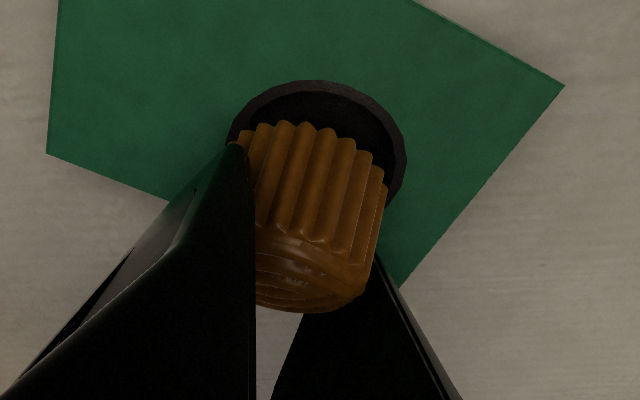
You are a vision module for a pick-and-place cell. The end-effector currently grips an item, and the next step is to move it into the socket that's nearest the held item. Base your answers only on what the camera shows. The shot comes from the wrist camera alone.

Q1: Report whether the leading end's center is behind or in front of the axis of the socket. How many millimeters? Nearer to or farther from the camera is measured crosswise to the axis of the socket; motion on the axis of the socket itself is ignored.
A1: 0 mm

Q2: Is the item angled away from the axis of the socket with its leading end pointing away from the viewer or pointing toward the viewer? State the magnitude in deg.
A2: toward, 18 degrees

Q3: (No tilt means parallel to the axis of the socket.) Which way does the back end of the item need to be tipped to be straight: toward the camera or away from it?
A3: The back end needs to be tipped toward the camera.

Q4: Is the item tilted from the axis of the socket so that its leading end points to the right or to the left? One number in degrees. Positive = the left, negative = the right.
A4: -6

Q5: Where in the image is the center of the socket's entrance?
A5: [315, 165]

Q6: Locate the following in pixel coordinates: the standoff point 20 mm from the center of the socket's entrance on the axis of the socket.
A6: [307, 225]

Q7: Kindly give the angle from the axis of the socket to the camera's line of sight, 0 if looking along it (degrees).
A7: 27 degrees

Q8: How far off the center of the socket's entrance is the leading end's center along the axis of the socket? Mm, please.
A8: 6 mm

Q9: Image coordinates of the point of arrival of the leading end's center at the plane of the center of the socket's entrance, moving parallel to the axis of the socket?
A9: [307, 165]
